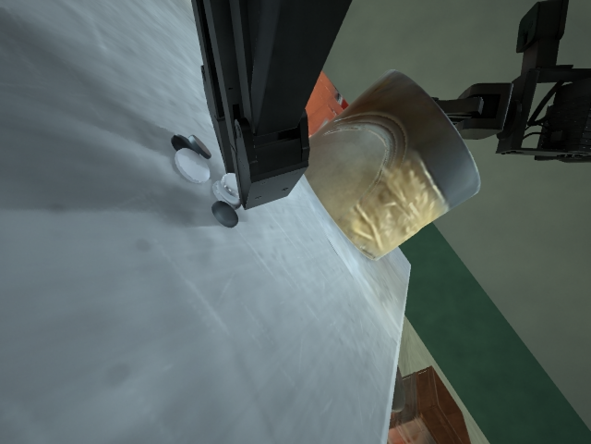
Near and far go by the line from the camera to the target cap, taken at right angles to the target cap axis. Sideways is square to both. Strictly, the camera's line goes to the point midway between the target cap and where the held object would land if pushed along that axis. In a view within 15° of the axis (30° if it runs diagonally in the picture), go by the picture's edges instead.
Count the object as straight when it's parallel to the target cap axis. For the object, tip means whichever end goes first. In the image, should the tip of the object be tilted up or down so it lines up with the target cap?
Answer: up

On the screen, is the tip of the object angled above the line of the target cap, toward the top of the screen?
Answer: No

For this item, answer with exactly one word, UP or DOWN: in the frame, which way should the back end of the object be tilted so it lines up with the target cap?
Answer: DOWN

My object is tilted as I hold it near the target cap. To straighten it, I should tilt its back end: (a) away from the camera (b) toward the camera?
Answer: a

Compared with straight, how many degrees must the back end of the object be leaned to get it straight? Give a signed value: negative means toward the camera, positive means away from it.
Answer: +10°

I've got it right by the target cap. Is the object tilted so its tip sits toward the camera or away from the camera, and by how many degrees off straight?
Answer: Tip away from the camera, 10°
